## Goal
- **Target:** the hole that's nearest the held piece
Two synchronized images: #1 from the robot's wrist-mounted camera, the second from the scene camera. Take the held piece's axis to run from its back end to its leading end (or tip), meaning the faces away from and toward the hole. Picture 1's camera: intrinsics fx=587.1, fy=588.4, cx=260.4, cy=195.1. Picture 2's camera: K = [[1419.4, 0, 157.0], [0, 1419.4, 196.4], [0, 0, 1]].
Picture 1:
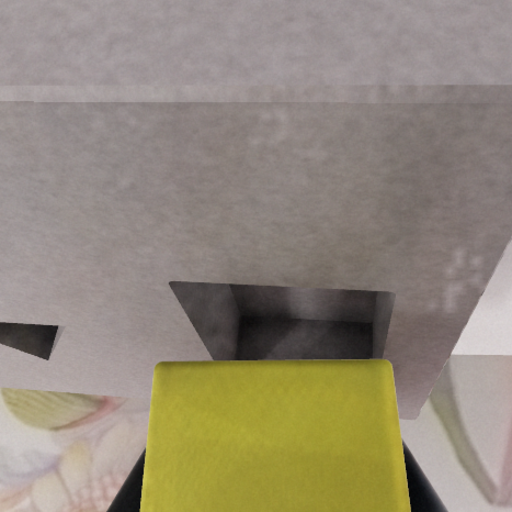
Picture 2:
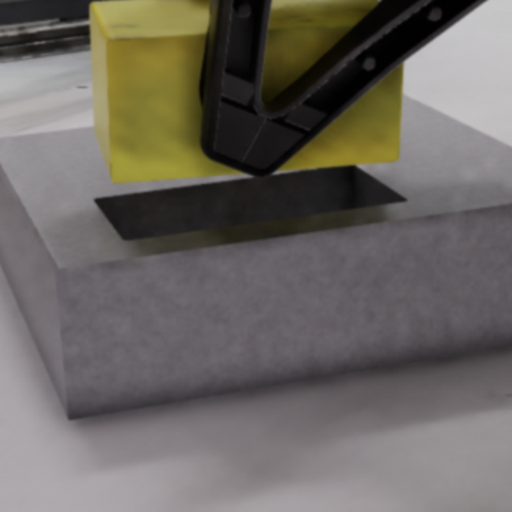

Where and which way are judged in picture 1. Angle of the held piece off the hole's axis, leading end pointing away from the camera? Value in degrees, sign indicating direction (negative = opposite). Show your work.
Leading end at (273, 414)
10 mm back along its center line: (274, 481)
If it were straight, that would be at (267, 481)
The difference has a component of 0.2 px closer to the camera
At about 0.74 px/mm, that's 0.2 / 0.74 = 0.3 mm
Its back end leans asin(0.3 / 10) = 2° that way, so its leading end points farther from the camera
Final answer: +2

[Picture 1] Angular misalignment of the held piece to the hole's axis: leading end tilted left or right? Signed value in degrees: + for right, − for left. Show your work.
Leading end at (273, 414)
10 mm back along its center line: (274, 481)
If it were straight, that would be at (267, 481)
The difference has a component of 6.6 px right
At about 6.44 px/mm, that's 6.6 / 6.44 = 1.0 mm
Its back end leans asin(1.0 / 10) = 6° that way, so its leading end points left
Final answer: -6

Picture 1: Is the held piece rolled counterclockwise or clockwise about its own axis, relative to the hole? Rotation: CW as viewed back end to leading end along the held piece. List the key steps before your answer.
Across its leading end, its midline runs from (183, 415) to (363, 414)
Matched to the hole, that would run from (184, 417) to (364, 412)
So it's rolled about 5° clockwise
Final answer: Clockwise

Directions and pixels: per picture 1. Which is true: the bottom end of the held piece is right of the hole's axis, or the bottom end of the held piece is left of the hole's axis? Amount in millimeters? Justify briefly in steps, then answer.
Leading end at (273, 414), hole at (292, 354)
Gap along the axis ≈ 10.3 mm
Pushed straight in, it lands at (278, 352)
Its miss has a component of 14.0 px left
Scale that way ≈ 5.76 px/mm
Offset = 14.0 / 5.76 = 2.4 mm
Final answer: 2.4 mm left

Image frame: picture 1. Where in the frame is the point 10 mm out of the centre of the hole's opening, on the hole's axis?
(288, 414)

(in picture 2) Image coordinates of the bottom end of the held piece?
(242, 148)

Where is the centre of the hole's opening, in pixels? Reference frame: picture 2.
(246, 199)

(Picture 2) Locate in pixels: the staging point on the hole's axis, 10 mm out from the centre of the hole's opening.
(244, 152)

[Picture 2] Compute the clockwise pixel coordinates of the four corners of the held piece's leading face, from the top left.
(93, 134), (357, 115), (400, 163), (111, 185)

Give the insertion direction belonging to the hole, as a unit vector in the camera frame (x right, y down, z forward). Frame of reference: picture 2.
[0.07, 0.96, 0.29]

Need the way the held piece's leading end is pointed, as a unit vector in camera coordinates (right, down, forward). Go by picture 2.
[0.02, 0.92, 0.38]

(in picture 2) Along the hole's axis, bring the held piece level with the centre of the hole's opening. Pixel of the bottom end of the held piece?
(244, 196)
